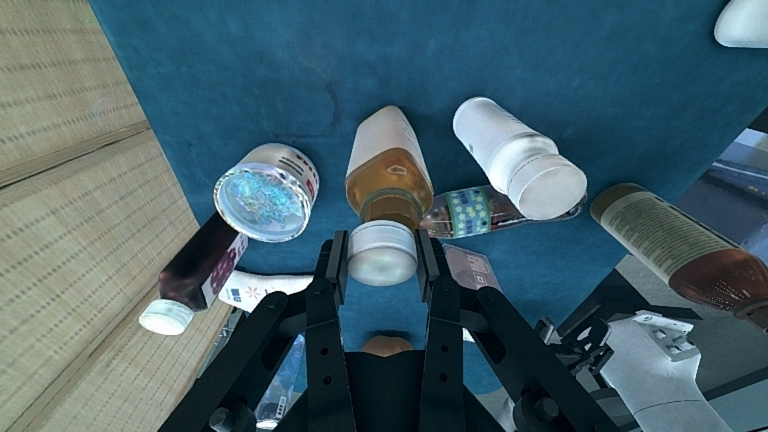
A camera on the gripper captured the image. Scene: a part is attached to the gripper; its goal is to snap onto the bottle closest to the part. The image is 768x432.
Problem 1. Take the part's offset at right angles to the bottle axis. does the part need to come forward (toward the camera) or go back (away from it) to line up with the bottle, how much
forward, 4 mm
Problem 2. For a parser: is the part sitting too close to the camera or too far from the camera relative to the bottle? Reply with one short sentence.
It is too far from the camera.
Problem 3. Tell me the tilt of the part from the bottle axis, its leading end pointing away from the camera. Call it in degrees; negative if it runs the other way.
-7
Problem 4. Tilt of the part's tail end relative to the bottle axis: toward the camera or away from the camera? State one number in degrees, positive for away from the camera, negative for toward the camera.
7
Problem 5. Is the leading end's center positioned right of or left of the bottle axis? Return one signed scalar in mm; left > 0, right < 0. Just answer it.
7
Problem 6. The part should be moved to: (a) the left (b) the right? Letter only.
b
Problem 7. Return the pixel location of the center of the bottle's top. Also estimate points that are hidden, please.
(392, 233)
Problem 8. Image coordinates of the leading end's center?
(381, 242)
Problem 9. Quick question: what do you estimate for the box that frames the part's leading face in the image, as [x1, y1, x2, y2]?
[348, 220, 414, 261]
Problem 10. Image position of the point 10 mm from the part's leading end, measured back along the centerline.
(382, 256)
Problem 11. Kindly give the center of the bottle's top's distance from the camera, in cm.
15.3 cm
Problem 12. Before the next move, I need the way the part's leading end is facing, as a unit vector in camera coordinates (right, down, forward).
[-0.02, -0.71, 0.71]
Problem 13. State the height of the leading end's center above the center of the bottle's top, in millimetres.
5
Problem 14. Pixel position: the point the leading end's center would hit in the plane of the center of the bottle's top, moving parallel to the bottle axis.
(381, 237)
